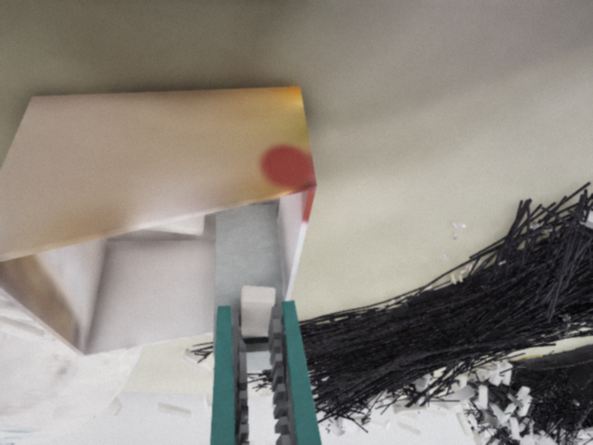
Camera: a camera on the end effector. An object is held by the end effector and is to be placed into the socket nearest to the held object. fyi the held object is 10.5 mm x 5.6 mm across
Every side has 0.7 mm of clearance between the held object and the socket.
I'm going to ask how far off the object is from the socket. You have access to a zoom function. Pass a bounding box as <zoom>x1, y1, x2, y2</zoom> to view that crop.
<zoom>210, 260, 310, 360</zoom>
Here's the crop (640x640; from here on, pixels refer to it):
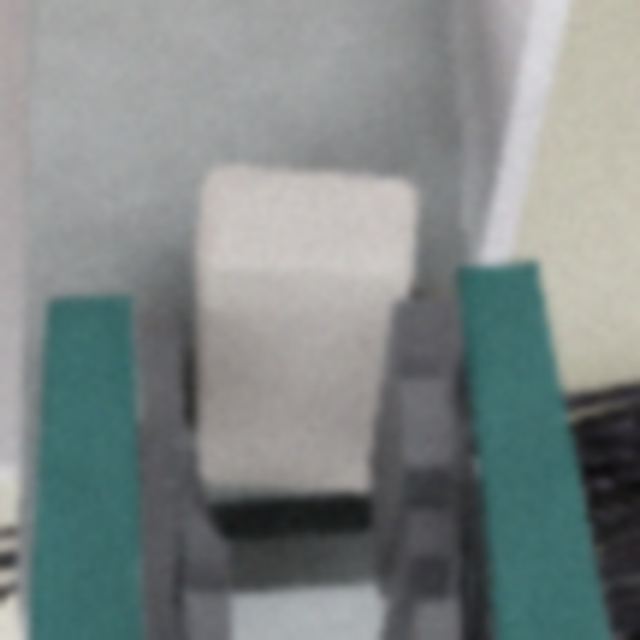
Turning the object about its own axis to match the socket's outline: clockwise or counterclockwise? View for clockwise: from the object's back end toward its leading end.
counterclockwise
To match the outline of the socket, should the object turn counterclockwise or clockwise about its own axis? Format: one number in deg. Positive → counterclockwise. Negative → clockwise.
7
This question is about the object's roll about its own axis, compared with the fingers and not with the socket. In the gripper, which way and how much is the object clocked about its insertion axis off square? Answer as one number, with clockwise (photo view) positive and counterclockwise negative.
8°
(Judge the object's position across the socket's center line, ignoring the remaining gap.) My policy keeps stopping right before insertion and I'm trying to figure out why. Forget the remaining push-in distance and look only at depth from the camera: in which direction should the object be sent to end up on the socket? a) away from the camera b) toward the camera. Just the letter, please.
b
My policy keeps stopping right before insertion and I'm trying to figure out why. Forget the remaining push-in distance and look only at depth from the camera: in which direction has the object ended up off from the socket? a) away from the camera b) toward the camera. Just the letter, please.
a
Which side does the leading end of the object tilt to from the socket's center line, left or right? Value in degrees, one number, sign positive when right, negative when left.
-1
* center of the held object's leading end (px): (292, 445)
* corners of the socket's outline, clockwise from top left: (187, 424), (388, 411), (395, 529), (189, 543)
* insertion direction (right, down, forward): [-0.10, 0.56, 0.82]
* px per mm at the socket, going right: 17.0
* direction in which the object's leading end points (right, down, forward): [-0.11, 0.57, 0.82]
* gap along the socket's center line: 0.7 mm
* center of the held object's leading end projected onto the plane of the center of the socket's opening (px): (292, 449)
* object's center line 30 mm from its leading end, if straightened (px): (297, 245)
